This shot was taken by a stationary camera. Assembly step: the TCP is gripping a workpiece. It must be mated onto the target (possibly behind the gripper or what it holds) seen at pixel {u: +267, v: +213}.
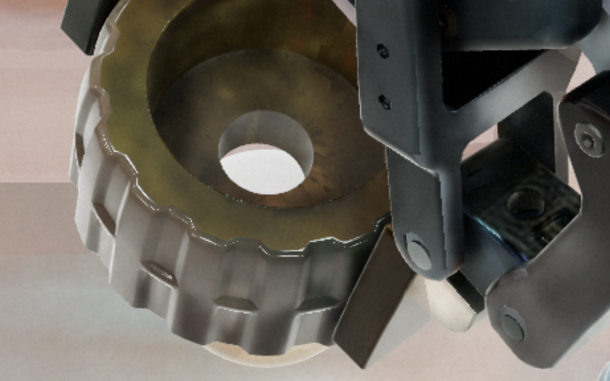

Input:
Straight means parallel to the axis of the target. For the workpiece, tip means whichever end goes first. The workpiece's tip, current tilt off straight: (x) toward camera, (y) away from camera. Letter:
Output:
x

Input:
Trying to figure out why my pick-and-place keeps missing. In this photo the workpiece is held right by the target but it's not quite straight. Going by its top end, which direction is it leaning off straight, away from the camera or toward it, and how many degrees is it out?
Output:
Away from the camera, 3°

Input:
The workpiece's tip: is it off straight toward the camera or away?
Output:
Toward, by 3°.

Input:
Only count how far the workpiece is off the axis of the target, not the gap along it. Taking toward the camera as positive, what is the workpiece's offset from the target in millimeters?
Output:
-2 mm

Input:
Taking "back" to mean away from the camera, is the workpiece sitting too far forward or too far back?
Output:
too far back

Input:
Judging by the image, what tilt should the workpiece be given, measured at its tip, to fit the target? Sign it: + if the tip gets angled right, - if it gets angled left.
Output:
5°

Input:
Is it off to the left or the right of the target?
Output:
left

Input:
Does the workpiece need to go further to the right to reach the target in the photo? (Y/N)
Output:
Y

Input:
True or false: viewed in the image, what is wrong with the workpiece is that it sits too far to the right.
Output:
False
